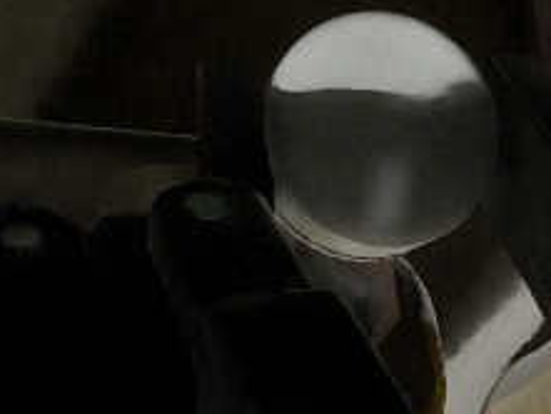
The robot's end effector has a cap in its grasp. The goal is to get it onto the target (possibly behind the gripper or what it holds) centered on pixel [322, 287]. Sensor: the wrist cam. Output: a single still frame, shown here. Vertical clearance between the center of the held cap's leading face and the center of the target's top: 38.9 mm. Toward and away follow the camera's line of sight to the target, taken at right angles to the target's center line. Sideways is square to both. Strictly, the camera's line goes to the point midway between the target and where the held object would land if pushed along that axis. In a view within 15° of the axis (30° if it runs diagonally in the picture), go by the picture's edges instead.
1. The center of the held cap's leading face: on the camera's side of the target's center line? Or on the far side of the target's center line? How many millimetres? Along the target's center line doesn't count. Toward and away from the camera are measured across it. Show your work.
Bottom at (358, 146), target at (322, 287)
Gap along the axis ≈ 38.9 mm
Pushed straight on, it lands at (320, 224)
Its miss has a component of 53.7 px away from the camera
Scale that way ≈ 5.91 px/mm
Offset = 53.7 / 5.91 = 9.1 mm
Final answer: Far side, 9.1 mm
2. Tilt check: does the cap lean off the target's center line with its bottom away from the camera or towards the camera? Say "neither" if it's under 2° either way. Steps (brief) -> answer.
If it were straight, the cap would be seen about 22° from end-on
It's seen about 13° from end-on
Its top leans 22 - 13 = 9° towards the camera, so its bottom points away from the camera
Final answer: Away
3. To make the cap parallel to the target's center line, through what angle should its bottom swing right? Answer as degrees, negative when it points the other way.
6
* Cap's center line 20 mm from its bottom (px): (385, 124)
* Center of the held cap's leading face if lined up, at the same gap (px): (361, 219)
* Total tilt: 12°
